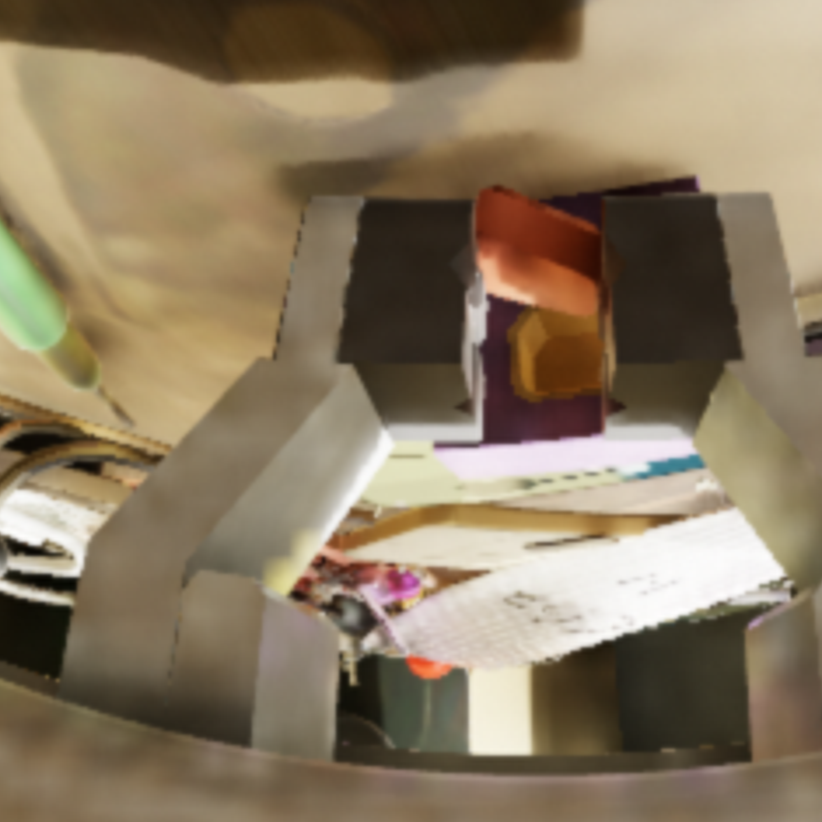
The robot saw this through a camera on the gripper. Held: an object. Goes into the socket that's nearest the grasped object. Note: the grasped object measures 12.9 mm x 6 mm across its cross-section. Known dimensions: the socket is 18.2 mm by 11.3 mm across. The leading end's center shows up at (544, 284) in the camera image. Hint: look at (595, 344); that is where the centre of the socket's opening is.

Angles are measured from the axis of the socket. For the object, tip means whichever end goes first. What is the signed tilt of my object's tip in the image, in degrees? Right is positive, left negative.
-5°
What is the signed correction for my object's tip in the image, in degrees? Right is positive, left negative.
5°
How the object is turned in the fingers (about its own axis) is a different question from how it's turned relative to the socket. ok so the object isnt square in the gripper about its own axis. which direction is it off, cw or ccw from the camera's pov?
cw
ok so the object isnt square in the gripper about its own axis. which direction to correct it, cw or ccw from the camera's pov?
ccw
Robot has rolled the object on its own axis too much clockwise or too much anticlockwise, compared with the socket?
clockwise
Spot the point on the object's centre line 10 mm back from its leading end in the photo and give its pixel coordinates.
(535, 238)
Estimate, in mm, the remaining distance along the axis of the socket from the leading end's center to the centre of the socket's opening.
16.9 mm
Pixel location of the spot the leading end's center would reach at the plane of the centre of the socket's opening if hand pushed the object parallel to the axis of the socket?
(570, 349)
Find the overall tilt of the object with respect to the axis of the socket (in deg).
7°
